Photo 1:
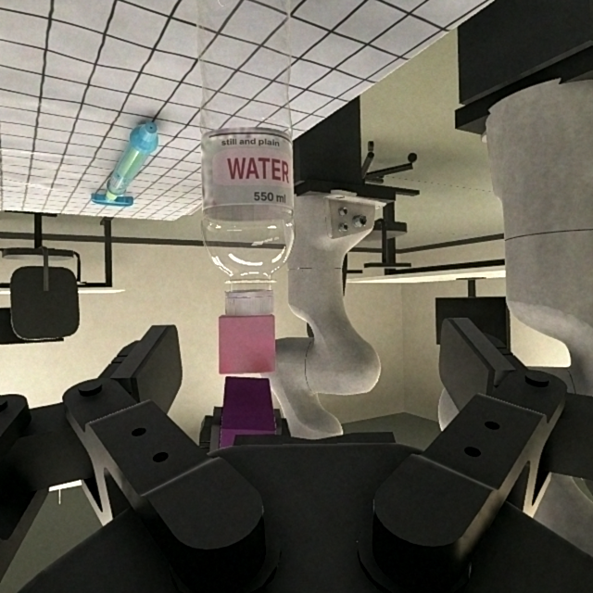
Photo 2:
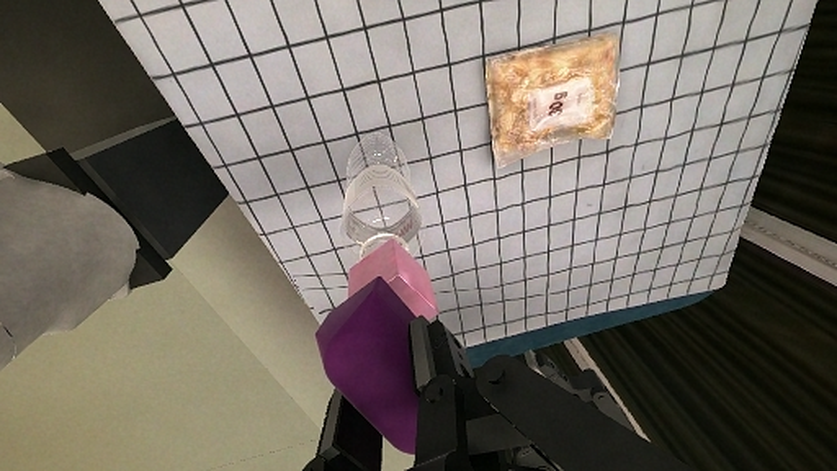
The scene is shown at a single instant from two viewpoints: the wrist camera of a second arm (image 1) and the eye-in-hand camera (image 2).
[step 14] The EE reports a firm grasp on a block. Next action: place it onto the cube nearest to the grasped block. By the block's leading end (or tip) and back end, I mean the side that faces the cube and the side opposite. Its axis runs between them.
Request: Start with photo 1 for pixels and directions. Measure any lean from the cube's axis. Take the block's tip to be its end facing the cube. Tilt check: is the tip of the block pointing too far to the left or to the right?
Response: right
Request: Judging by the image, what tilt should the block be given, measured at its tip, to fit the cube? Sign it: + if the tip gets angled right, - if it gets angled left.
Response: -6°
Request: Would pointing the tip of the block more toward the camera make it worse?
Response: Yes
